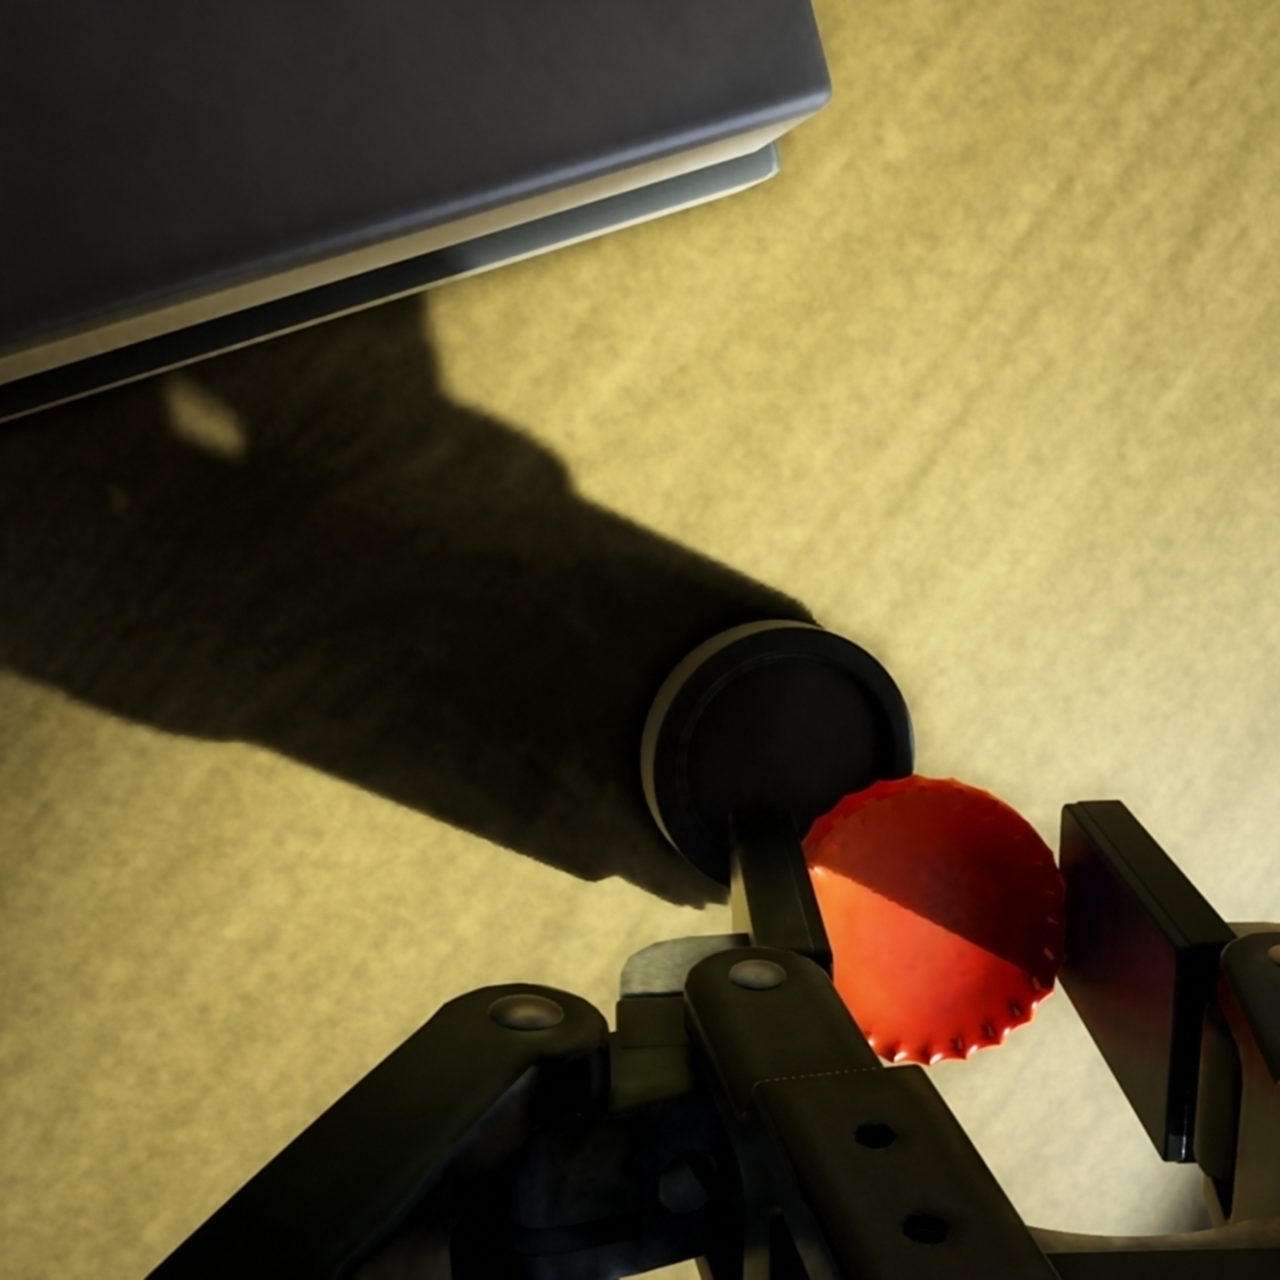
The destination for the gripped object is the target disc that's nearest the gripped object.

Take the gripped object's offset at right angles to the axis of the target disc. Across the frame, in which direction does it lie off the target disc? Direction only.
right

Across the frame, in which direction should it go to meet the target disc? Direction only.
left

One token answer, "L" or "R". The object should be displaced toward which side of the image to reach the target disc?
L

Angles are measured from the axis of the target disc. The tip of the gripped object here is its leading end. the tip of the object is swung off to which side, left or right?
right

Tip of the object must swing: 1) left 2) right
1

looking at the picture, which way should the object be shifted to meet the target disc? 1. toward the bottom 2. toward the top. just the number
2

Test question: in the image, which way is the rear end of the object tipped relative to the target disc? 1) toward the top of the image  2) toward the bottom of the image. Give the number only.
1
